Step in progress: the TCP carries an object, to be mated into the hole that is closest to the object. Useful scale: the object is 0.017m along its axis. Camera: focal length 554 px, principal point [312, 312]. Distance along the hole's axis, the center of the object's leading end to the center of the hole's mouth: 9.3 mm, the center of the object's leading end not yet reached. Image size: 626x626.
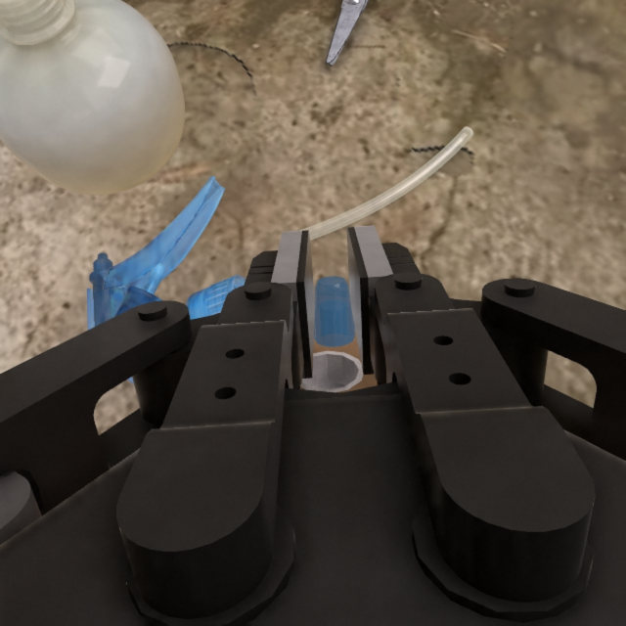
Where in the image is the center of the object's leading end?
[334, 339]
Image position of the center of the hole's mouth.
[327, 371]
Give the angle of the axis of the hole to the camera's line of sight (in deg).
54.9°
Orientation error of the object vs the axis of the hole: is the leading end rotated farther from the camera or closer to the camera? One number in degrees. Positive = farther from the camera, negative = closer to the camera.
-7.7
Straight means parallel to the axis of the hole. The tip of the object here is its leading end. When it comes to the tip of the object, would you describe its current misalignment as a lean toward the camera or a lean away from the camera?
Toward
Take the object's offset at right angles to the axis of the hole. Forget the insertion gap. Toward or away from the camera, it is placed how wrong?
Too far away from the camera
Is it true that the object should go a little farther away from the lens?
No
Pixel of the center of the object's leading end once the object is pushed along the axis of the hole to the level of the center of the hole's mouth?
[335, 366]
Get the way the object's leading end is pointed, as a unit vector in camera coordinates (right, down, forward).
[0.07, 0.93, 0.36]
